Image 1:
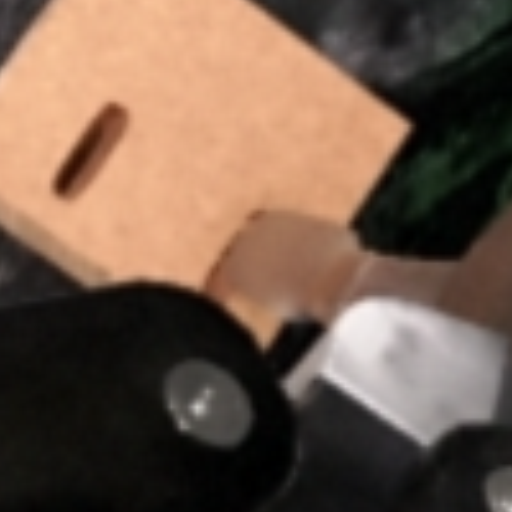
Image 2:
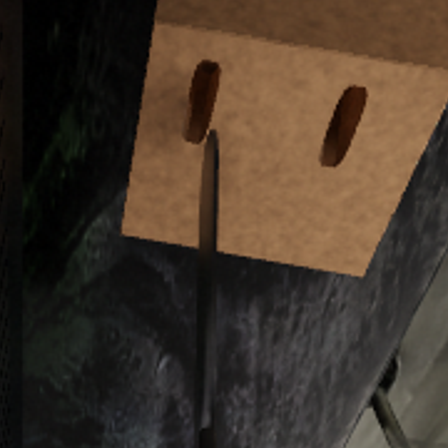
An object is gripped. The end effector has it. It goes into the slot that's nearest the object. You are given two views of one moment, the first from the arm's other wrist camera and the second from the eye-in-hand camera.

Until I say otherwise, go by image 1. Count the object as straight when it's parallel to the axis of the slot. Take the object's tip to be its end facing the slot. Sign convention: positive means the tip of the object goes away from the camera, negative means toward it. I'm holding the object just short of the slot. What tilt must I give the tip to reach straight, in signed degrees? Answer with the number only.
-10
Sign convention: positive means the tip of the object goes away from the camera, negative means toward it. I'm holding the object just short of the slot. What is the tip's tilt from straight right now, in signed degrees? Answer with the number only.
10
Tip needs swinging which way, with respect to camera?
Toward the camera.
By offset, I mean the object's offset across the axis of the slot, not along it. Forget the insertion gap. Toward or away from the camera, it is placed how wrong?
Too much toward the camera
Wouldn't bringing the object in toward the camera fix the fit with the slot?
No
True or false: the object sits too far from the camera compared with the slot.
False
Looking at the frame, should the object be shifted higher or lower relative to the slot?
Lower
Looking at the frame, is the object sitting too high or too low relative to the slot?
Too high
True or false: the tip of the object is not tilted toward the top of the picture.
False
